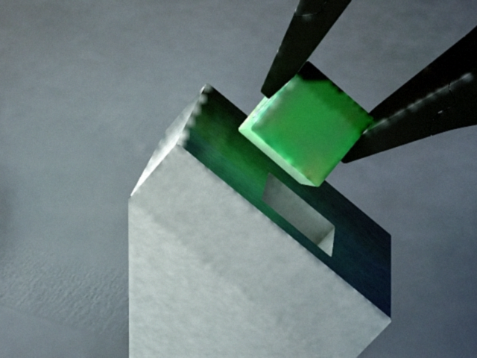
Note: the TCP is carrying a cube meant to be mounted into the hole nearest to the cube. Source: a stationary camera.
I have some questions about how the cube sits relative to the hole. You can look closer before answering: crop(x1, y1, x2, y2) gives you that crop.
crop(110, 40, 360, 290)
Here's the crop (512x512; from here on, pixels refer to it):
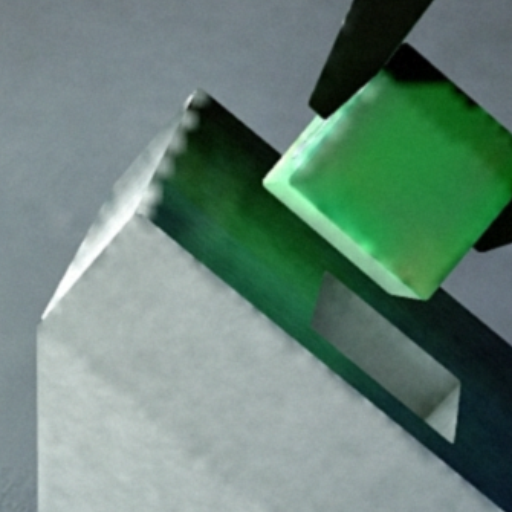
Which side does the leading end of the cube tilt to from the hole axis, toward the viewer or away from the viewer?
toward
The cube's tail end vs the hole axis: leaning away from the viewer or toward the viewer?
away
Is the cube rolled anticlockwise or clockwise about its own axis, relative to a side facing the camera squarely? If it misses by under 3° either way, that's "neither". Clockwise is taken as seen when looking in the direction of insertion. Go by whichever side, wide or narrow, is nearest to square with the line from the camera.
anticlockwise
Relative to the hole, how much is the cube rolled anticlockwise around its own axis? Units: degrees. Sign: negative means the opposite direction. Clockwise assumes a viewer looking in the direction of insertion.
0
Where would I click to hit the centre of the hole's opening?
[387, 354]
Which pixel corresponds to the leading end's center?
[340, 241]
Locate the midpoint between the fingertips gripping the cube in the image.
[386, 162]
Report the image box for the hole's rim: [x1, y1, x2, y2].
[309, 268, 461, 445]
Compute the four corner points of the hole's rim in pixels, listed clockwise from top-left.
[324, 268], [461, 381], [453, 445], [309, 326]
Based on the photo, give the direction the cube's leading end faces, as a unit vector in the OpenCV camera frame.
[-0.64, 0.77, -0.07]
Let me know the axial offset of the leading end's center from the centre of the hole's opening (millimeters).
9.2
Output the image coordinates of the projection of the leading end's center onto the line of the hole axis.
[427, 311]
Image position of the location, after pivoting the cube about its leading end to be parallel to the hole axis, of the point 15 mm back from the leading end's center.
[405, 168]
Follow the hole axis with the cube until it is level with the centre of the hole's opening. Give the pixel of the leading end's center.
[301, 285]
